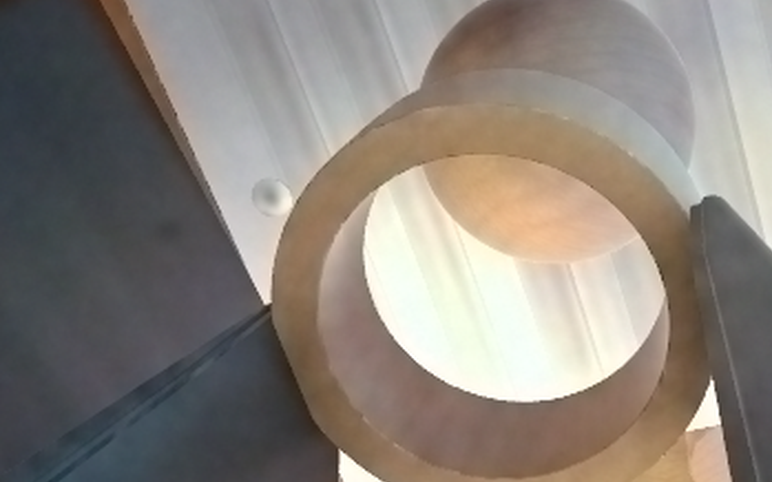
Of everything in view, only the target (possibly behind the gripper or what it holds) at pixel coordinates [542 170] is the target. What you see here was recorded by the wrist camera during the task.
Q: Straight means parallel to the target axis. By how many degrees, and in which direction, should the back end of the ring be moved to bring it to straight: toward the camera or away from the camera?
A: 3°, away from the camera

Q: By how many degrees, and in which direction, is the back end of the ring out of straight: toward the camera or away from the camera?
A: 3°, toward the camera

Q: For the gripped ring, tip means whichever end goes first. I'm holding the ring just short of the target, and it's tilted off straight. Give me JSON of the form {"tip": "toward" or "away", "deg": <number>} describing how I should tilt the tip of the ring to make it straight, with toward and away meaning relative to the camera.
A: {"tip": "toward", "deg": 3}
